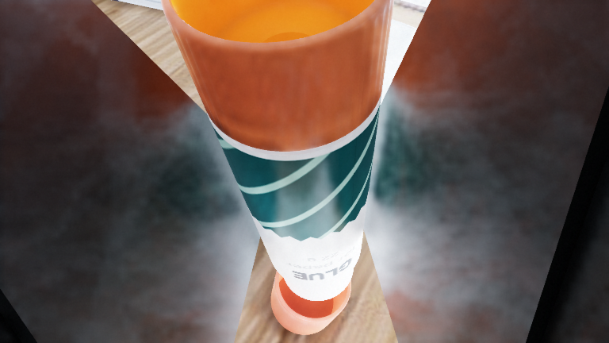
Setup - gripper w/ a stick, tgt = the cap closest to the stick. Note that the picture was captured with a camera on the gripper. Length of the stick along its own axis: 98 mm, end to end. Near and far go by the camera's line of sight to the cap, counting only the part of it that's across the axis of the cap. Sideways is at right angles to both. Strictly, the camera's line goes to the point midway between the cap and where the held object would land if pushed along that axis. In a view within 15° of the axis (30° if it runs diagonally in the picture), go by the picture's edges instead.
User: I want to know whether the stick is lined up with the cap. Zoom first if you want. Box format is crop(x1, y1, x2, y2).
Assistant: crop(190, 23, 510, 343)
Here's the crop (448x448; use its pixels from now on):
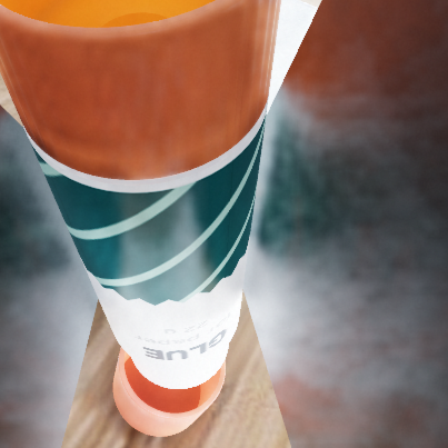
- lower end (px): (178,337)
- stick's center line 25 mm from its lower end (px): (172,294)
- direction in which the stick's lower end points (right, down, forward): [0.08, 0.54, 0.84]
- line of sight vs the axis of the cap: 19.5 degrees
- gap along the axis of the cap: 10.0 mm
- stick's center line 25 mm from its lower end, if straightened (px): (200,293)
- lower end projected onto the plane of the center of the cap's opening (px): (171,351)
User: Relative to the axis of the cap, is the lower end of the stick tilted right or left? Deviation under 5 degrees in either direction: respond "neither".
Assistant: right
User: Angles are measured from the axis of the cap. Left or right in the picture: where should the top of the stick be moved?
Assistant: Right
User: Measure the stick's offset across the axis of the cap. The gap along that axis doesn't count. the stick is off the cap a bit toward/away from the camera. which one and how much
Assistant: away, 2.2 mm
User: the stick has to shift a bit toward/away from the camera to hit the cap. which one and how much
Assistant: toward, 2.2 mm
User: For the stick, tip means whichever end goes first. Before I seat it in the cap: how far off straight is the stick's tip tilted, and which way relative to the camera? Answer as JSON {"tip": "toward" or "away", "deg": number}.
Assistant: {"tip": "away", "deg": 6.3}
